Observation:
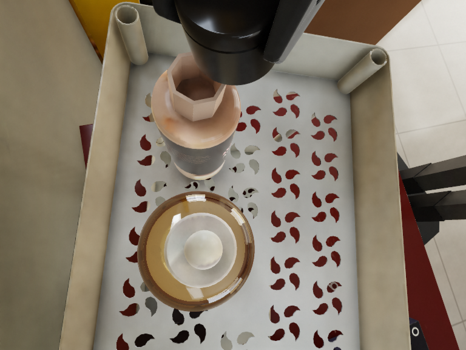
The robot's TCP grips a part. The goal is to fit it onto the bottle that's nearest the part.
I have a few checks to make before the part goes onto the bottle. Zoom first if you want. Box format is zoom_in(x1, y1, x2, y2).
zoom_in(170, 0, 350, 180)
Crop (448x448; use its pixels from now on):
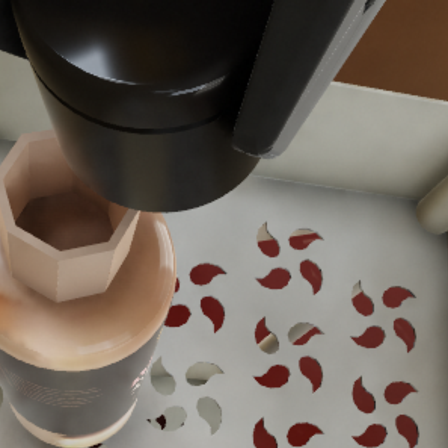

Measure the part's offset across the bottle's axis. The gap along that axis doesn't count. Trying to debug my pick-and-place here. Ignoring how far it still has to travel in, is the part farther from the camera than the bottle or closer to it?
Farther

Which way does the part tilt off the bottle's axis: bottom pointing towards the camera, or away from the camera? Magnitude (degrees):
away, 2 degrees

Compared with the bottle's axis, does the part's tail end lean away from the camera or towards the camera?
towards
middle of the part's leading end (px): (162,112)
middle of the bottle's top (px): (68,191)
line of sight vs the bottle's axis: 31 degrees
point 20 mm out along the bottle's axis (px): (74,95)
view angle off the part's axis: 37 degrees
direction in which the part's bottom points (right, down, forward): [0.02, 0.19, 0.98]

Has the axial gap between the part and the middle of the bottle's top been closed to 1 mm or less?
no
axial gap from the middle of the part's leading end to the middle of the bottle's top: 18.9 mm
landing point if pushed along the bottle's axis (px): (139,197)
